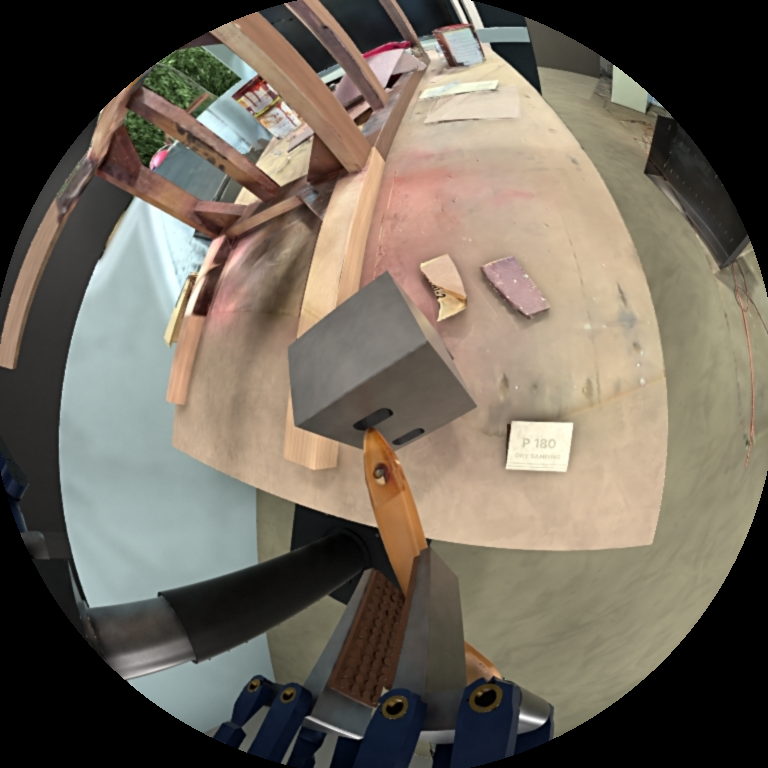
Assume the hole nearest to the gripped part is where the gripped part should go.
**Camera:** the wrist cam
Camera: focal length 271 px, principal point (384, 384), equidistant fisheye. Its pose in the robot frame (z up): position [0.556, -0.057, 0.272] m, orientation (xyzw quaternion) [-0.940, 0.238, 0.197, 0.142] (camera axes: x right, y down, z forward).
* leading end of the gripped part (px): (370, 427)
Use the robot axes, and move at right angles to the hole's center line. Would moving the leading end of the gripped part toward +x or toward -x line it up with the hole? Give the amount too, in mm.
5 mm +x
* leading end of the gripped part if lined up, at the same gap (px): (373, 422)
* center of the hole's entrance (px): (373, 419)
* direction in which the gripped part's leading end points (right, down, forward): [-0.25, -0.63, 0.73]
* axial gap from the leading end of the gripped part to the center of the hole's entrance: 2 mm
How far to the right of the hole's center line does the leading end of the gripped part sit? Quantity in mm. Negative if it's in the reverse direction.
-3
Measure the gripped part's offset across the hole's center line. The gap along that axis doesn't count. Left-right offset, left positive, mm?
3 mm
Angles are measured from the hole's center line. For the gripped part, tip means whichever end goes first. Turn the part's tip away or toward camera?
toward
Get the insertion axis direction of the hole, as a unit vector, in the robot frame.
[0.00, 0.97, -0.24]
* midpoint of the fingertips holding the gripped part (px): (409, 581)
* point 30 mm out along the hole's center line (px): (388, 469)
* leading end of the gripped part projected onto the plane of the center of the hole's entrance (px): (369, 425)
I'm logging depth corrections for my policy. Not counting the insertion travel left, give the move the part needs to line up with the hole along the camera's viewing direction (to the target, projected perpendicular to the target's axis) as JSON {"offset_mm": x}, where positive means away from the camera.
{"offset_mm": -5}
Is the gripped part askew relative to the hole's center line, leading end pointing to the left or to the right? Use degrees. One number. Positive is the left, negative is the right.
0
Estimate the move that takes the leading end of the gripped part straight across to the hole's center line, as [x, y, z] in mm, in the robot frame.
[4.9, 0.8, 3.2]
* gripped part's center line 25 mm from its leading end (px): (380, 464)
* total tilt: 13°
